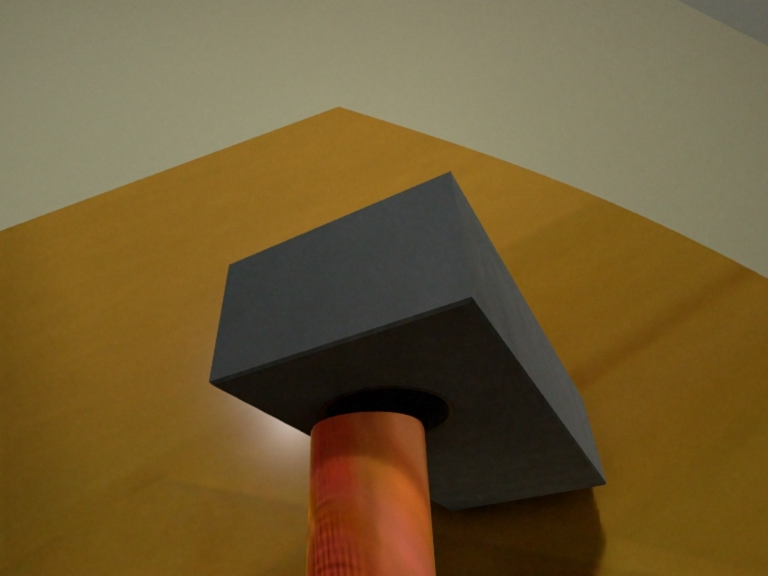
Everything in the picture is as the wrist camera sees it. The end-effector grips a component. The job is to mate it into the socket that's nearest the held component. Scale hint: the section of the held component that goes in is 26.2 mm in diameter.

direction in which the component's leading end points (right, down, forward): [-0.05, -0.85, 0.52]
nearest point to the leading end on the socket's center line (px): (387, 424)
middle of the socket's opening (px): (386, 416)
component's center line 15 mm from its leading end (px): (369, 498)
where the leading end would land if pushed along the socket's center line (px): (367, 421)
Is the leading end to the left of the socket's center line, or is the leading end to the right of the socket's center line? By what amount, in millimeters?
4.5 mm left
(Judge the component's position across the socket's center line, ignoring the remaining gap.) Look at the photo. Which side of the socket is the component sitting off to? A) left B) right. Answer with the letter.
A
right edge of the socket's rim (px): (449, 413)
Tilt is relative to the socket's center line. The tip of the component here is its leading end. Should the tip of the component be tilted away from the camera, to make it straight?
Yes
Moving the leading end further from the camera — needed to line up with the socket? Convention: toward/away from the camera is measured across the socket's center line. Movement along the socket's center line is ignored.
no
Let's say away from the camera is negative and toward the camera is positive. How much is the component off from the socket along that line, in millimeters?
-2.7 mm
